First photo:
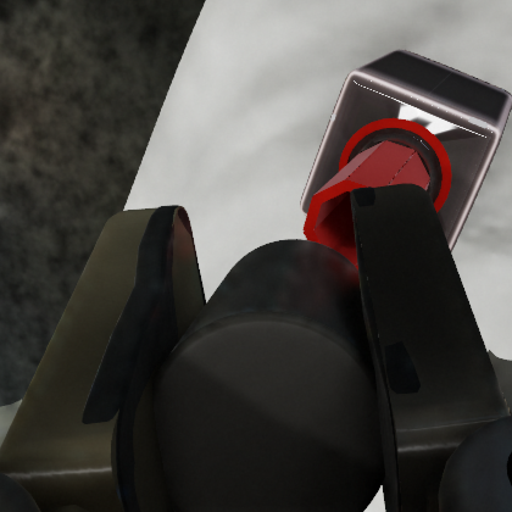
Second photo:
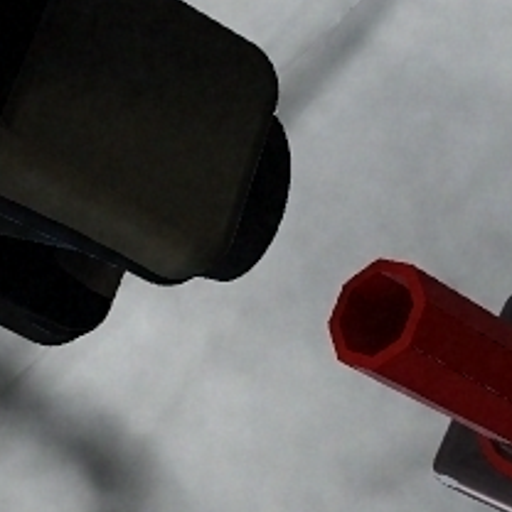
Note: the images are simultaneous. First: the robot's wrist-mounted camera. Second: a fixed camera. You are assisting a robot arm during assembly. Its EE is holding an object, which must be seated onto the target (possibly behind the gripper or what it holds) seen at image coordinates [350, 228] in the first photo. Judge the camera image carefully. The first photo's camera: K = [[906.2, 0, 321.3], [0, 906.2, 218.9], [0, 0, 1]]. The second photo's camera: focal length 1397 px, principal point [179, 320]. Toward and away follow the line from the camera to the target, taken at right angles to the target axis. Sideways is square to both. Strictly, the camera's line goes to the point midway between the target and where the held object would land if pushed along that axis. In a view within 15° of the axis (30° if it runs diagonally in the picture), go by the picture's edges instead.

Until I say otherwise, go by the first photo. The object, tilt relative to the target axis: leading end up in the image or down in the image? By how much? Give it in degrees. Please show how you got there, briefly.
Leading end at [294, 318]
30 mm back along its center line: [272, 412]
If it were straight, that would be at [188, 466]
The difference has a component of 56.7 px up in the image
At about 12.37 px/mm, that's 56.7 / 12.37 = 4.6 mm
Its tail end leans asin(4.6 / 30) = 9° that way, so its leading end points down in the image
Final answer: 9° down
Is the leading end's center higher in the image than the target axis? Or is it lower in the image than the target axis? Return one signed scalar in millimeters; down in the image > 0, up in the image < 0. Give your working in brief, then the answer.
Leading end at [294, 318], target at [350, 228]
Gap along the axis ≈ 22.8 mm
Pushed straight on, it lands at [340, 254]
Its miss has a component of 25.8 px down in the image
Scale that way ≈ 7.5 px/mm
Offset = 25.8 / 7.5 = 3.4 mm
Final answer: 3.4
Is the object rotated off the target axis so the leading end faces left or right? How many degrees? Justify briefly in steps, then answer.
Leading end at [294, 318]
30 mm back along its center line: [272, 412]
If it were straight, that would be at [188, 466]
The difference has a component of 81.6 px right
At about 13.17 px/mm, that's 81.6 / 13.17 = 6.2 mm
Its tail end leans asin(6.2 / 30) = 12° that way, so its leading end points left
Final answer: 12° left
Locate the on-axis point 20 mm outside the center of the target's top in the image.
[312, 279]
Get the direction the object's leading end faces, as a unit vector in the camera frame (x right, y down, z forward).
[0.02, -0.12, 0.99]
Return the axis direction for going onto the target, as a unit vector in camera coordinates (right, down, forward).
[0.23, -0.26, 0.94]
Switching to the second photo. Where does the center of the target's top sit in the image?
[375, 313]
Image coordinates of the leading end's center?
[240, 195]
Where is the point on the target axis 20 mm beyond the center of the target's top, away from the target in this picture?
[245, 241]
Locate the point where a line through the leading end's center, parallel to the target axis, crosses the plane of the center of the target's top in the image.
[389, 281]
